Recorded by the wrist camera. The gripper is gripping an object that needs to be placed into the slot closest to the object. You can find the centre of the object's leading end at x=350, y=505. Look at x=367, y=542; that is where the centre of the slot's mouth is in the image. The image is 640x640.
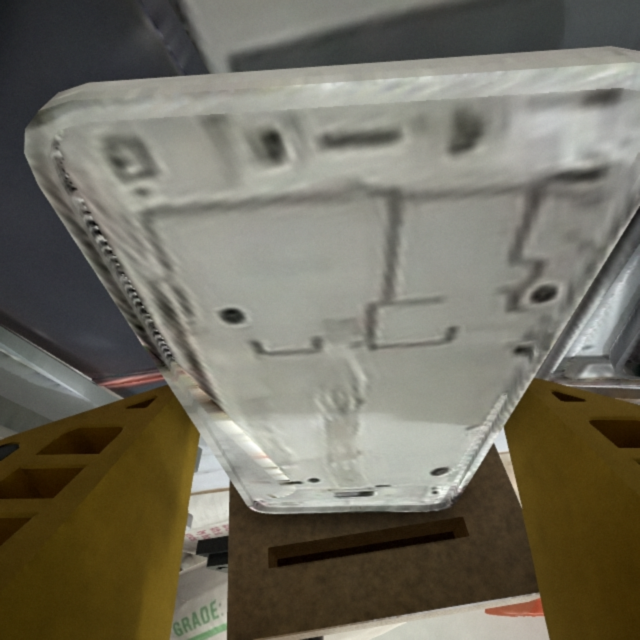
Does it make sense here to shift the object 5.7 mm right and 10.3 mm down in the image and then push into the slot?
No. Roll the object 7° counterclockwise, as seen from its tail end. Then make that move, and slide it straight in.
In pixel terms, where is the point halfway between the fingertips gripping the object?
x=348, y=392
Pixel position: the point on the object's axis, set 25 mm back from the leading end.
x=350, y=481
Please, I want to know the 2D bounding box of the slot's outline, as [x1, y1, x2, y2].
[267, 516, 469, 568]
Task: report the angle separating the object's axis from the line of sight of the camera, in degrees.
16
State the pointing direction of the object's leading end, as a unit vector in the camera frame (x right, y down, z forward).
[0.06, 0.65, 0.76]
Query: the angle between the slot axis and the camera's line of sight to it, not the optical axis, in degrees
12
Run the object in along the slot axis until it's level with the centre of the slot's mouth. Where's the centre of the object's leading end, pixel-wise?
x=350, y=512
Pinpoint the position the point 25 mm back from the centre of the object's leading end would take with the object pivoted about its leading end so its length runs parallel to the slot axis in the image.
x=349, y=482
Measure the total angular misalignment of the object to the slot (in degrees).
1
